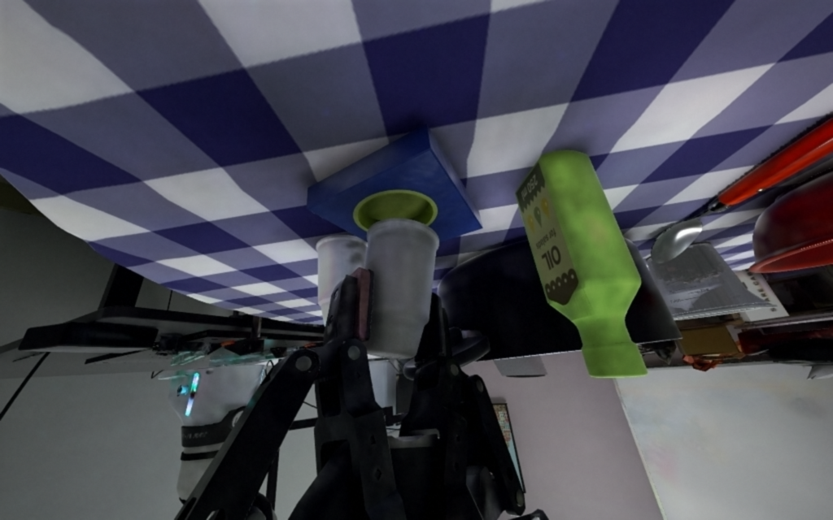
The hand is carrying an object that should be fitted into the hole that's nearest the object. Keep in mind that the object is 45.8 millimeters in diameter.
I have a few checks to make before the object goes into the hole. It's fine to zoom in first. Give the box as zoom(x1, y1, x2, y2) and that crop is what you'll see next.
zoom(290, 100, 570, 380)
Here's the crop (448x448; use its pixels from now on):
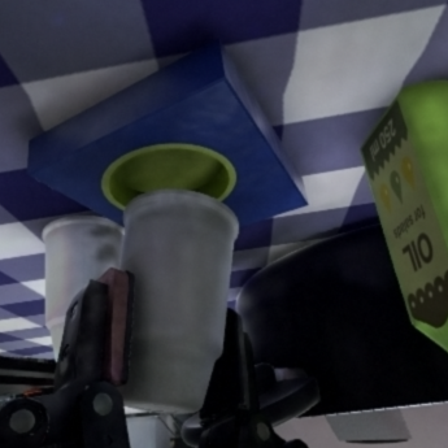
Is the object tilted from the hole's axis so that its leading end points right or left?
Right
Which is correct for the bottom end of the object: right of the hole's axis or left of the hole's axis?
Right
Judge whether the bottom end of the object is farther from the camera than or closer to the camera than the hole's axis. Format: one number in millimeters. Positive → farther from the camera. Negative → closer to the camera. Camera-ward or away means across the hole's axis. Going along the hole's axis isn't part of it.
5.5
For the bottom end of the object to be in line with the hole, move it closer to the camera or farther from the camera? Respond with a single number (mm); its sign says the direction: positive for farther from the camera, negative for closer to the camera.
-5.5
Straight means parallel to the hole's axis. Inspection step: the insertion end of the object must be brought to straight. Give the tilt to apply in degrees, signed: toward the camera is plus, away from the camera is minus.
5.2°
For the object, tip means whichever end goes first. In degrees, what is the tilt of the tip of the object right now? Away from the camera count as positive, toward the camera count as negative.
+5.2°
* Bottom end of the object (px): (181, 223)
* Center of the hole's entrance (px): (170, 186)
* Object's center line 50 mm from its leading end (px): (165, 347)
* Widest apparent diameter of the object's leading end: 116 px
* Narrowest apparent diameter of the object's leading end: 61 px
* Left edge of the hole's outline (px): (109, 191)
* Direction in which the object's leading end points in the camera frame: [0.09, -0.88, 0.46]
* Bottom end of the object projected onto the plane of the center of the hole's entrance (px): (178, 192)
